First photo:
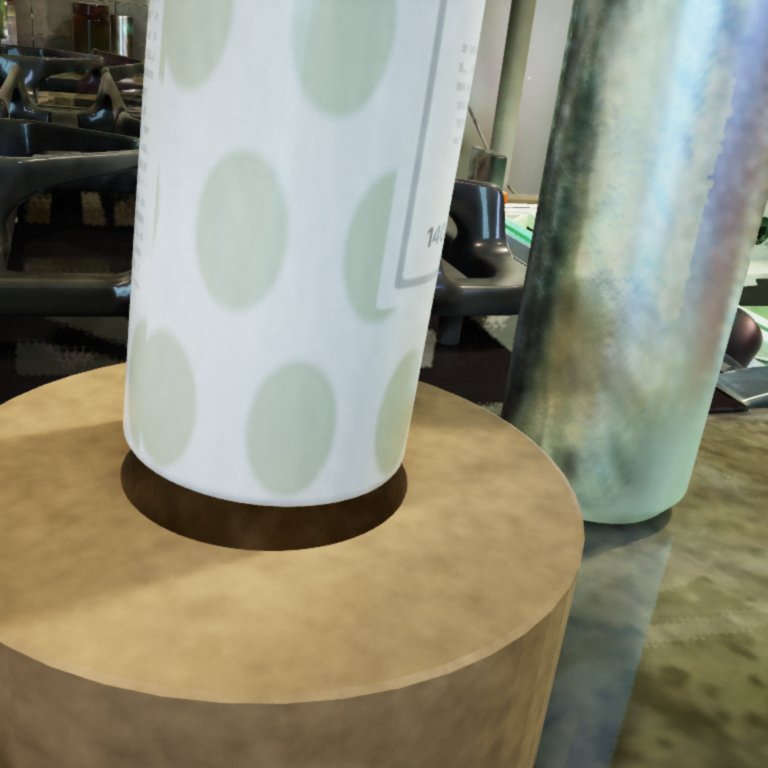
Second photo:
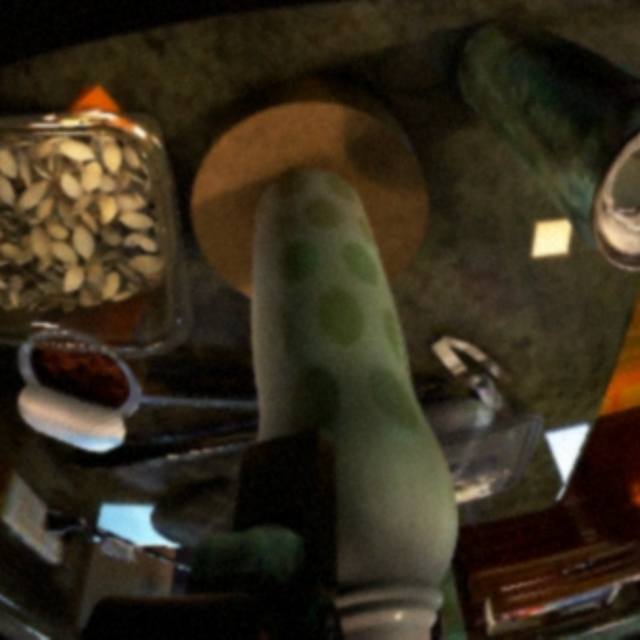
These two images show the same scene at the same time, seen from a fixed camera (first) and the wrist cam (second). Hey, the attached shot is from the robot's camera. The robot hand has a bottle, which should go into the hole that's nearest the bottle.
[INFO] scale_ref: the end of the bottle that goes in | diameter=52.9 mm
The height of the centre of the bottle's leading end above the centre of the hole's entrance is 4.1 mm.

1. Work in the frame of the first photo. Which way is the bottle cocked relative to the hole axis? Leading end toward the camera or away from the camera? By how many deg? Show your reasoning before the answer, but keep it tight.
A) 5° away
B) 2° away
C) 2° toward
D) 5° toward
If it were straight, the bottle would be seen about 62° from end-on
It's seen about 64° from end-on
Its back end leans 64 - 62 = 2° away from the camera, so its leading end points toward the camera
Final answer: C
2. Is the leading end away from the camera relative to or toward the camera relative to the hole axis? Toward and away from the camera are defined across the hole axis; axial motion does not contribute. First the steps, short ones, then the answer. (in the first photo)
The first photo: leading end at [266, 442], hole at [267, 469]
The second photo: leading end at [309, 217], hole at [310, 218]
Let g be the gap along the axis, d the offset away from the first photo's camera, and s the offset to the right in the first photo
s ≈ -0.6 mm
In the first photo it looks 5.1 mm out along the axis: 0.87 g + 0.49 d = 5.1
In the second photo it looks -0.7 mm out along the axis: 0.5 g - 0.86 d + 0.1 s = -0.7
Solving: g = 4.1 mm, d = 3.1 mm
Final answer: away
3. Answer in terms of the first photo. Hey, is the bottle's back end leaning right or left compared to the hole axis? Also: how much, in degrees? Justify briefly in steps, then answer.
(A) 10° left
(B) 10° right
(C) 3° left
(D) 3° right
Leading end at [266, 442]
50 mm back along its center line: [297, 179]
If it were straight, that would be at [280, 179]
The difference has a component of 17.1 px right
At about 5.94 px/mm, that's 17.1 / 5.94 = 2.9 mm
Its back end leans asin(2.9 / 50) = 3° that way, so its leading end points left
Final answer: D
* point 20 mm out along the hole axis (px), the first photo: [273, 372]
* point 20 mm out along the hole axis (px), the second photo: [310, 240]
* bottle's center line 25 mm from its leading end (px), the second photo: [313, 244]
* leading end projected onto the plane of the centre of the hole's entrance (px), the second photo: [309, 213]
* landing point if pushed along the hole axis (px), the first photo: [265, 461]
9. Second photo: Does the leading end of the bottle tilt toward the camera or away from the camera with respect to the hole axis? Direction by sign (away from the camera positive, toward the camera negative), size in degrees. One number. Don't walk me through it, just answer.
+1
